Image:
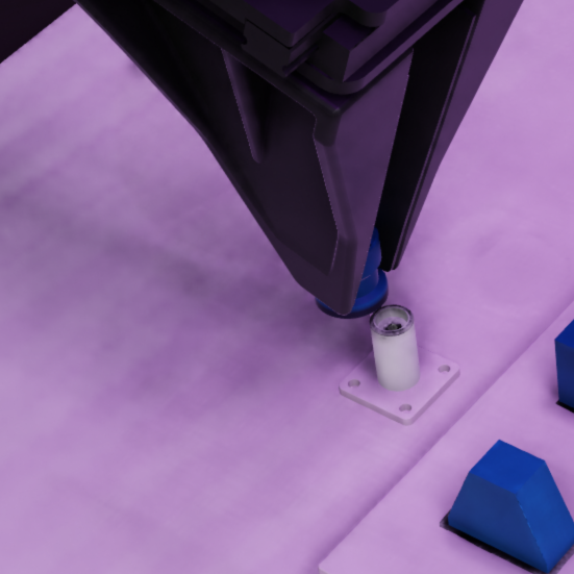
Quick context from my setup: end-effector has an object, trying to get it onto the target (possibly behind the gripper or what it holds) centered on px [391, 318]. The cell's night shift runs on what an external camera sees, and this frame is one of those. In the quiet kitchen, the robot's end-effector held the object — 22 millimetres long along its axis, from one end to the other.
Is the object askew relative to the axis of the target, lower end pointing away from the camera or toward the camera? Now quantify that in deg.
1.4° toward
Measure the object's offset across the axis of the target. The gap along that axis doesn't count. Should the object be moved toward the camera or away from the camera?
toward the camera
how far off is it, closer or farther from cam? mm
farther, 5.5 mm
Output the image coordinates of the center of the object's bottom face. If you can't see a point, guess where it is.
(351, 295)
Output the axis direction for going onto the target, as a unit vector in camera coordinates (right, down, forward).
[0.14, 0.75, 0.65]
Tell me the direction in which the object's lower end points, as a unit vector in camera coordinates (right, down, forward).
[0.14, 0.76, 0.63]
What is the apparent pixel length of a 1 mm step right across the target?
5.3
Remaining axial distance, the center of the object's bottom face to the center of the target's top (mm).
2.2 mm
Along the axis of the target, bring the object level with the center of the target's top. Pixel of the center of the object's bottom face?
(352, 304)
